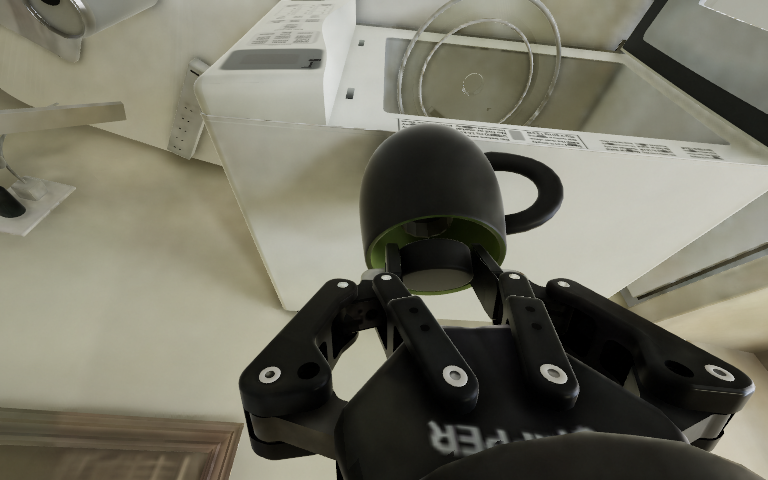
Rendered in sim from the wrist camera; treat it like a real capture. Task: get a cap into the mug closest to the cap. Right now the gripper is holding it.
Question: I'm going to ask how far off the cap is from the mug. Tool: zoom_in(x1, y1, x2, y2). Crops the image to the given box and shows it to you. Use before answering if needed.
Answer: zoom_in(310, 90, 600, 380)
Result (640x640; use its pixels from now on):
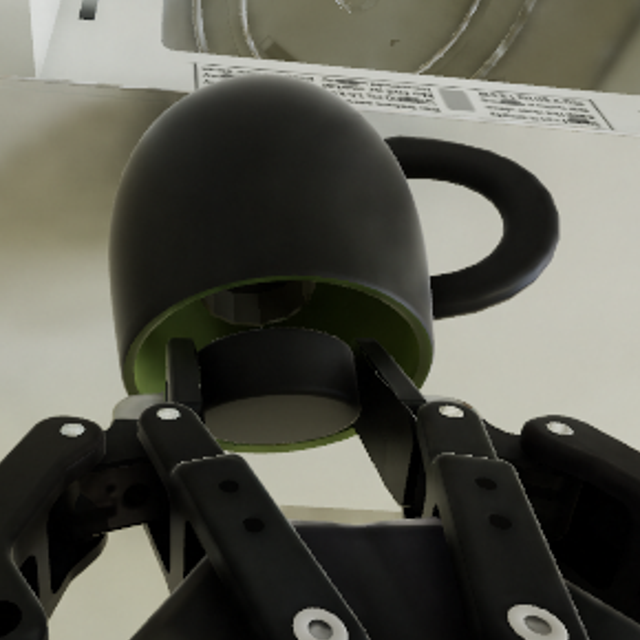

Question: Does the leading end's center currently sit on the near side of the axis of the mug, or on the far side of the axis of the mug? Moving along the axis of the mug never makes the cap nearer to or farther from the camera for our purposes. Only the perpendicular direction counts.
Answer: Near side

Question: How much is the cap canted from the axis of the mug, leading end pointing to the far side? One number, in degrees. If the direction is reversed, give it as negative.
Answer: -13

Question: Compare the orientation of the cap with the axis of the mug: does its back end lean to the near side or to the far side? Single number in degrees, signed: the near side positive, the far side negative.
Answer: -13

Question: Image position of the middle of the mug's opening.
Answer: (273, 379)

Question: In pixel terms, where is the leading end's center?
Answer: (269, 360)

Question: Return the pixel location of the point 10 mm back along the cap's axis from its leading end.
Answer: (272, 396)

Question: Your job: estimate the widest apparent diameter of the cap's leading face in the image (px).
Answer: 163

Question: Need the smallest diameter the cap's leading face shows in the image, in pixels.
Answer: 64

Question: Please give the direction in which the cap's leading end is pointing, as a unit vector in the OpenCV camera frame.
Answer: [0.00, -0.90, 0.44]

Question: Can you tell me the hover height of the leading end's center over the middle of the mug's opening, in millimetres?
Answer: 5.7

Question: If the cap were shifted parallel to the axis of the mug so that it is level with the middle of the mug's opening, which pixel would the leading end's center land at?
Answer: (267, 344)

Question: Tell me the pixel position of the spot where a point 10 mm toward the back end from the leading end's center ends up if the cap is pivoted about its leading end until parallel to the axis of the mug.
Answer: (273, 392)

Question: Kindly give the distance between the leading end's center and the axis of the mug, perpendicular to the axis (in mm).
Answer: 17.2
